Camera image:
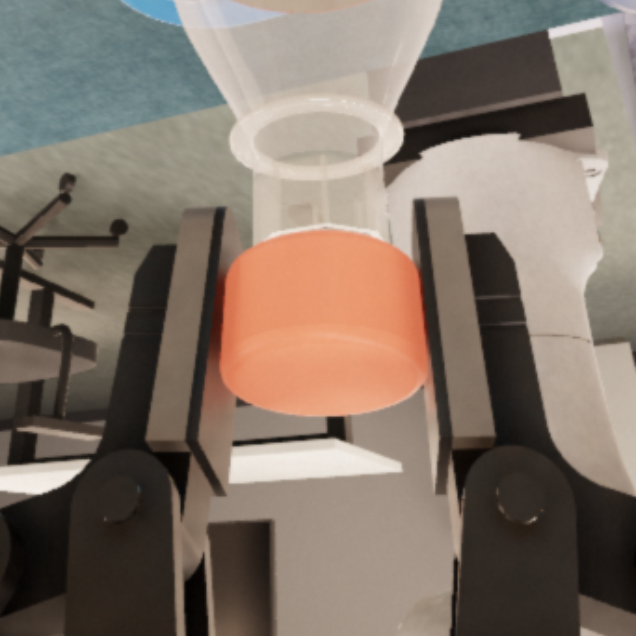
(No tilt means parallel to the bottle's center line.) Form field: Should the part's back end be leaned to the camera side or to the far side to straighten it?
The back end should be leaned 11° to the far side.
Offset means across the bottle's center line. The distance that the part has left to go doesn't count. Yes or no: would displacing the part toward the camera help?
No
